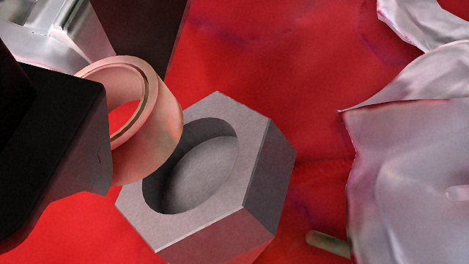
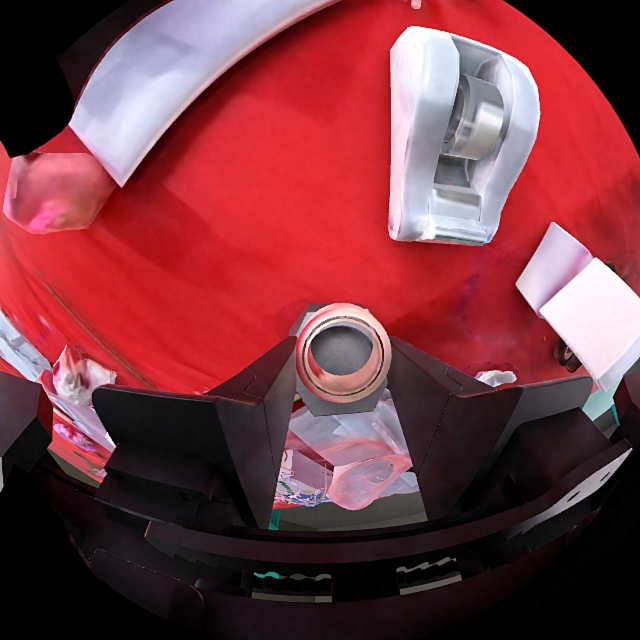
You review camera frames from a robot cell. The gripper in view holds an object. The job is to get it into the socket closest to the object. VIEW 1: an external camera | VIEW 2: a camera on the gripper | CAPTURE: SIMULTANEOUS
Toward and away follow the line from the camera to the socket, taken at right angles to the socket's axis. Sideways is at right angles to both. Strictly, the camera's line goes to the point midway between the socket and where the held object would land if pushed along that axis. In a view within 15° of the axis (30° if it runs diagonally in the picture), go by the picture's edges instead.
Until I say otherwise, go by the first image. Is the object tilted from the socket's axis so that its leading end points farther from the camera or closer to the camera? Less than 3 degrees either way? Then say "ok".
Farther
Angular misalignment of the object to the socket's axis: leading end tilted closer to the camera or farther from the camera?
Farther
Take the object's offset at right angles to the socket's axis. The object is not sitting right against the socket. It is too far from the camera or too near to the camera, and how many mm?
Too far from the camera, by 7 mm.
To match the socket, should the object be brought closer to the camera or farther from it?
Closer
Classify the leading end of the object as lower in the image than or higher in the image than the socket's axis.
Lower
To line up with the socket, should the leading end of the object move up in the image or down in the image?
Up
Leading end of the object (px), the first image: (130, 135)
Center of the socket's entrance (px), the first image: (188, 163)
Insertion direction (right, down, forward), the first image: [0.51, 0.57, 0.64]
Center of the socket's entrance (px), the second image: (341, 363)
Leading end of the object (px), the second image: (341, 345)
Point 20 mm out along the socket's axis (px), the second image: (345, 367)
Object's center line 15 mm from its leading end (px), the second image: (343, 355)
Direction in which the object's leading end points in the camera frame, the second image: [0.04, -0.16, 0.99]
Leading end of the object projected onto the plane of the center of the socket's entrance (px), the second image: (338, 344)
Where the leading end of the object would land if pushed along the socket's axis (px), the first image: (165, 166)
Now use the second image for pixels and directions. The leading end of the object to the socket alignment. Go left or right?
Right
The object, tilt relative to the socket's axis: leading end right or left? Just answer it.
Right
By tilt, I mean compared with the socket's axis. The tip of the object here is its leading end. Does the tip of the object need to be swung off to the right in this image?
No.
